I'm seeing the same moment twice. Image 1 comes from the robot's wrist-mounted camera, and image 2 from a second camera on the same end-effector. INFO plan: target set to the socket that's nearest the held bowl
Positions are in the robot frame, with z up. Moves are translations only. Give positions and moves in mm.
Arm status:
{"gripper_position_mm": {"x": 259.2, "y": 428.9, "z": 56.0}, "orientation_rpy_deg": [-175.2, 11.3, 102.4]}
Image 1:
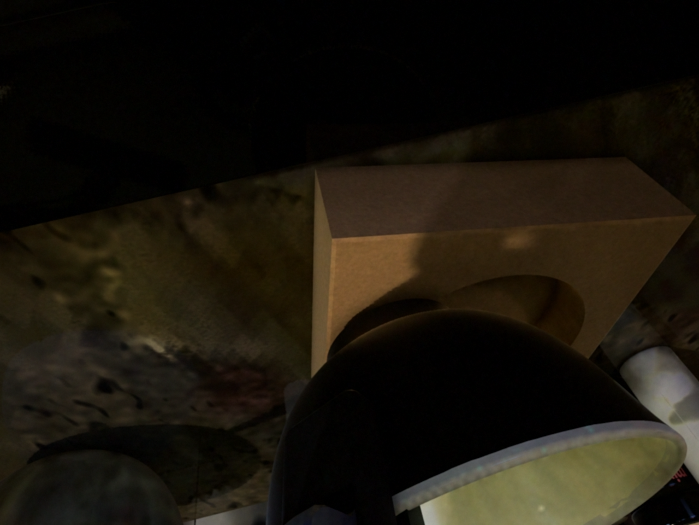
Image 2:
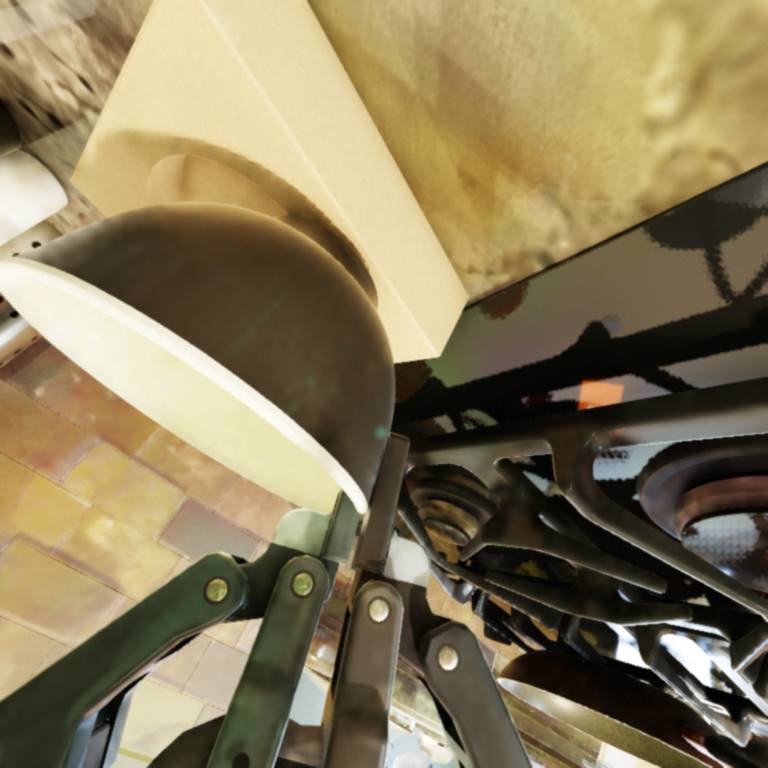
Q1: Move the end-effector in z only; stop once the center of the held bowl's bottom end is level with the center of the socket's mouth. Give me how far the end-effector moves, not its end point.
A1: {"x": 0.0, "y": 0.0, "z": -4.2}

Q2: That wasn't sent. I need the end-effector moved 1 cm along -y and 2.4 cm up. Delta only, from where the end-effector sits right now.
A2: {"x": 0.0, "y": -10.0, "z": 24.0}
